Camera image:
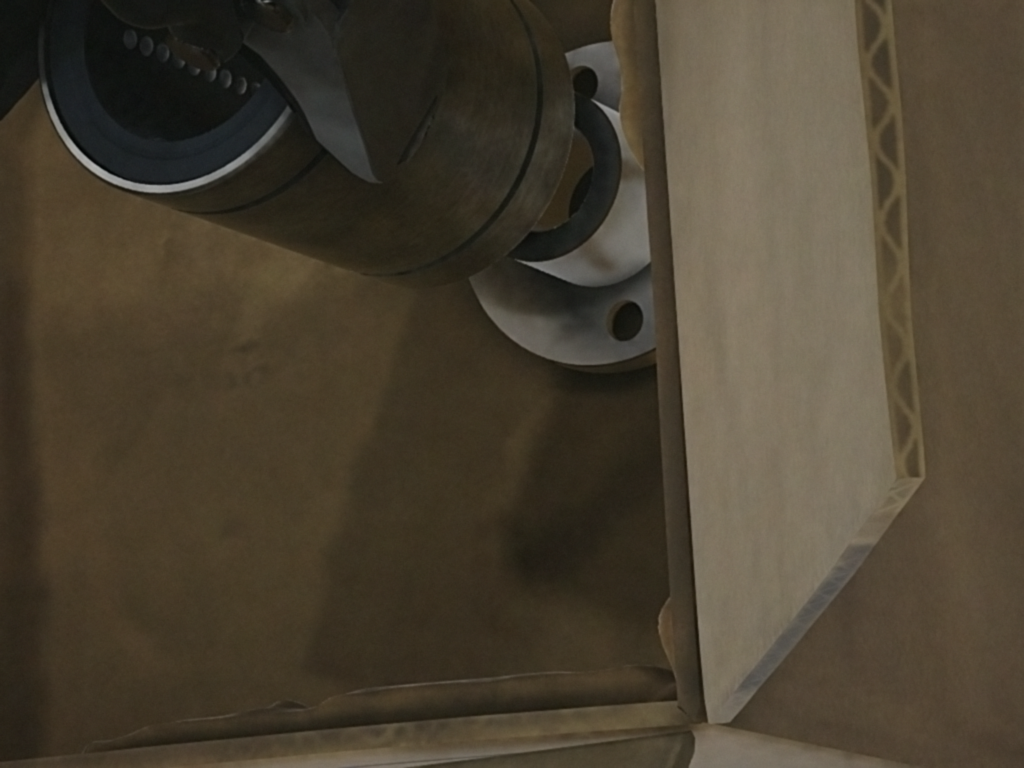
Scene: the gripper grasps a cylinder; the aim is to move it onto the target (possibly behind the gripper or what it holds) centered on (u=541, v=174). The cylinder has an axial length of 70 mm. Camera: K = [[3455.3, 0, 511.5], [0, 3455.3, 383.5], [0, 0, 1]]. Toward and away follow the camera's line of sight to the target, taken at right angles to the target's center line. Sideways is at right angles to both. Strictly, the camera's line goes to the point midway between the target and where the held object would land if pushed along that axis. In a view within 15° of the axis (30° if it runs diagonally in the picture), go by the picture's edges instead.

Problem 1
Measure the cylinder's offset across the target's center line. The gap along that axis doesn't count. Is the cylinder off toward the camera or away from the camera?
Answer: away from the camera

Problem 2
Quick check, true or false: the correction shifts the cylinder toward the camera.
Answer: True
